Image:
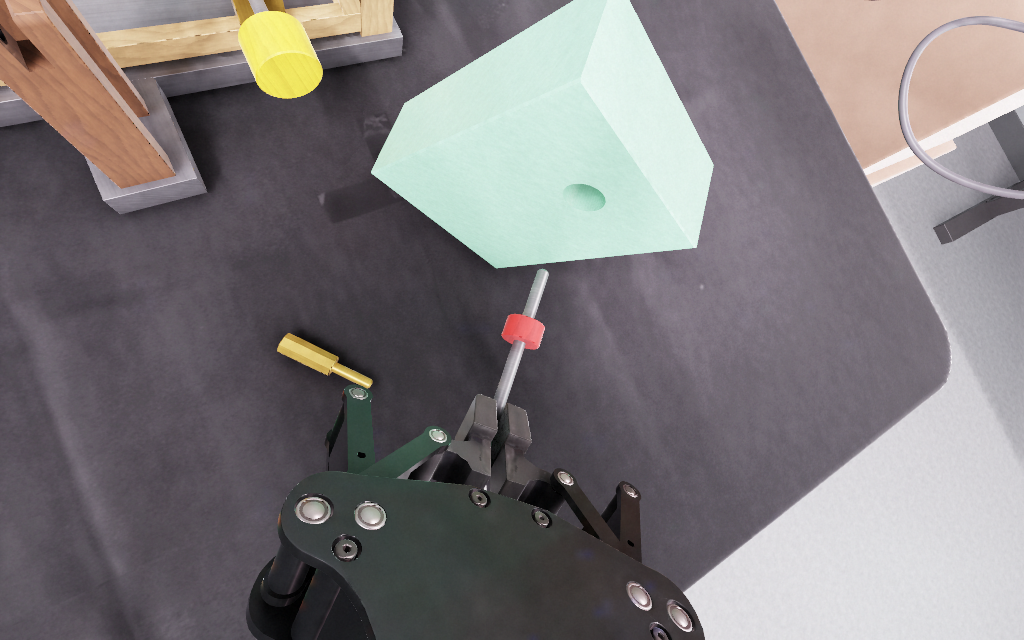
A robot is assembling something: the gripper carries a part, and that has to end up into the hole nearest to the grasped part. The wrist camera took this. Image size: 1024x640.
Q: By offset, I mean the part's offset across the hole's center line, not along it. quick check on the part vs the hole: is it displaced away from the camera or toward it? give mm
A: away from the camera, 4.6 mm

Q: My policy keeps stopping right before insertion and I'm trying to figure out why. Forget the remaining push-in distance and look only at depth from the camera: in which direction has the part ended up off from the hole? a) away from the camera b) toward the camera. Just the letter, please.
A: a

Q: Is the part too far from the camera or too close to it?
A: Too far from the camera, by 4.6 mm.

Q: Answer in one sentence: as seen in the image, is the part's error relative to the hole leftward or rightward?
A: Its error is leftward.

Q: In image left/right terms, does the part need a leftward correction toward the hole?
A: No
